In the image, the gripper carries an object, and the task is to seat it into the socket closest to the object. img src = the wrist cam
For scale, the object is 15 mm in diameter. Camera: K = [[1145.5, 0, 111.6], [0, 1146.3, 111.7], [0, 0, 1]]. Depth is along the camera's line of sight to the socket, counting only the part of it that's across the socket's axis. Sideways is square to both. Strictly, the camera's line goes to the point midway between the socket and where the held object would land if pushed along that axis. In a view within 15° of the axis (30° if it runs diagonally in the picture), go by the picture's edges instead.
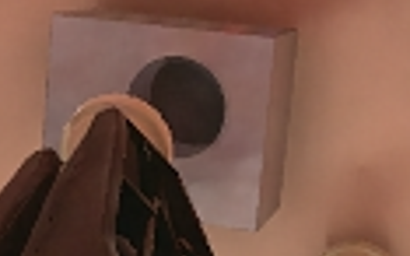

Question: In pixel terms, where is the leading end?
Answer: [119, 145]
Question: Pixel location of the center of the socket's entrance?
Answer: [175, 107]
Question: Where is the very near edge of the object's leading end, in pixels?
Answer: [166, 123]
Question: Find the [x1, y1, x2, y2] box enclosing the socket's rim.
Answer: [125, 55, 225, 158]
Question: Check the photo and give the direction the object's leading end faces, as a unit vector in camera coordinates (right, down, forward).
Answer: [0.23, -0.33, 0.91]
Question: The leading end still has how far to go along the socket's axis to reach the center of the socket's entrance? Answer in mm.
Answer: 31.1 mm
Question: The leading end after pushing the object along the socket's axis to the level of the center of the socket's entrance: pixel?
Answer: [178, 116]
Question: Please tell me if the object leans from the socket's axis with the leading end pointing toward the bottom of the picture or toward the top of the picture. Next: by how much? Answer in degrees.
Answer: Hard to tell from this view: probably between 31° up and 0°. A closer look or another angle would help.
